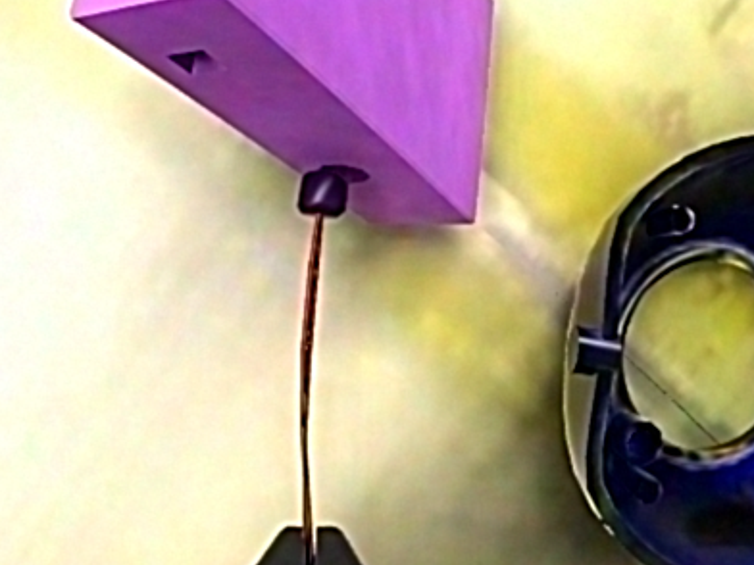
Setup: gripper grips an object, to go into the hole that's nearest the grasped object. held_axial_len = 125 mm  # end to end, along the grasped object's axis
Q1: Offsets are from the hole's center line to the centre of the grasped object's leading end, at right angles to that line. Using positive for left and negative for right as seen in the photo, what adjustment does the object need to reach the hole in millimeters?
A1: -3 mm

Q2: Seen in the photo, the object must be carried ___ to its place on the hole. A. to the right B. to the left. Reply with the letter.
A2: A

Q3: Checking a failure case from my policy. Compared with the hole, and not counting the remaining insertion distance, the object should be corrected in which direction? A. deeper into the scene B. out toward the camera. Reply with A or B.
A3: A

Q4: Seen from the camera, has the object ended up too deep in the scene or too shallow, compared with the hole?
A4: Too shallow

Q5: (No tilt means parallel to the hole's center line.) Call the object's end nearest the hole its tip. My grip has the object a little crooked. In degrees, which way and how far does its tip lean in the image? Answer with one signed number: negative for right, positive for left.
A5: 3°

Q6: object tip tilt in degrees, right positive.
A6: -3
